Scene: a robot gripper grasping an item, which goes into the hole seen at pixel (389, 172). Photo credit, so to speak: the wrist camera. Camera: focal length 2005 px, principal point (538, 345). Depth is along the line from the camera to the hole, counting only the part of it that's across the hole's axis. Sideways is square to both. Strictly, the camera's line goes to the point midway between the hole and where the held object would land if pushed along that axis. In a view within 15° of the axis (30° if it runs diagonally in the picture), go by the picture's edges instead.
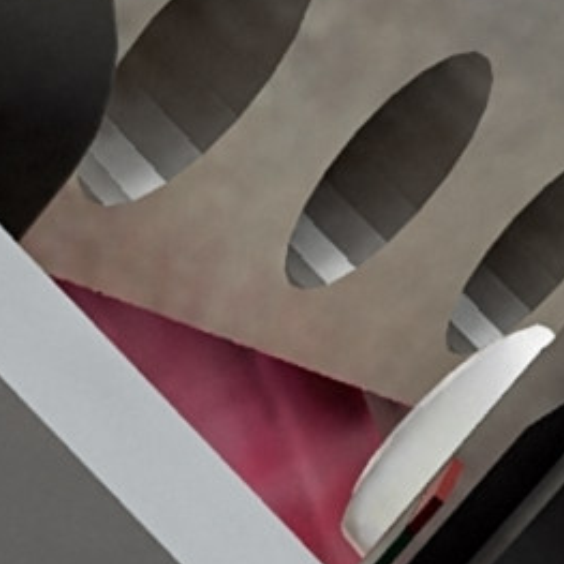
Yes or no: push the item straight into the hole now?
No. Swing the item's tail end 9.7° toward the viewer, pivoting on its leading end. Shift the item 12.0 mm to the right and 5.5 mm toward the viewer. Then push it straight in.
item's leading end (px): (435, 421)
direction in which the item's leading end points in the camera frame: [-0.63, -0.68, 0.37]
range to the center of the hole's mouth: 17.8 cm
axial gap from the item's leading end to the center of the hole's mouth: 18.5 mm
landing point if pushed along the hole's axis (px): (317, 292)
